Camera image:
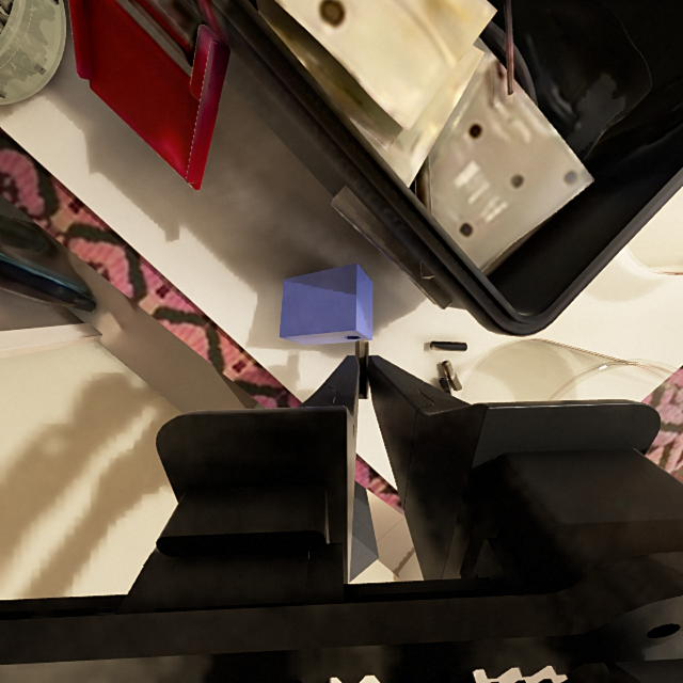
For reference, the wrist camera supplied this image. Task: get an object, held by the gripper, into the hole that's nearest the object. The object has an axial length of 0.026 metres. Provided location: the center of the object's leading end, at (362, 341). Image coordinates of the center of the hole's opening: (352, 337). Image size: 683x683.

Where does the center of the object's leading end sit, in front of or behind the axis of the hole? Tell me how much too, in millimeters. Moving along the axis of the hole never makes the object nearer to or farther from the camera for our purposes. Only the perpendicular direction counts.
Hard to tell from this view: probably between 11 mm in front and 1 mm in front. A closer look or another angle would help.
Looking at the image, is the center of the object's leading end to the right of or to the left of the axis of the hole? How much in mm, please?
right, 5 mm
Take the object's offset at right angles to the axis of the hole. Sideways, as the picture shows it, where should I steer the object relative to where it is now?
Further left
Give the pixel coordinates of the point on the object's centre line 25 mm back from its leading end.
(362, 396)
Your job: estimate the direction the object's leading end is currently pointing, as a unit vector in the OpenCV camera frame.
[0.02, -0.98, 0.18]
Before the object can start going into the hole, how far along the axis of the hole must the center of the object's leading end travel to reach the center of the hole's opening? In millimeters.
3 mm
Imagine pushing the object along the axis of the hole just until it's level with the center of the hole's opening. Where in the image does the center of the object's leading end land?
(362, 335)
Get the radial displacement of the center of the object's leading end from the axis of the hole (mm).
6 mm
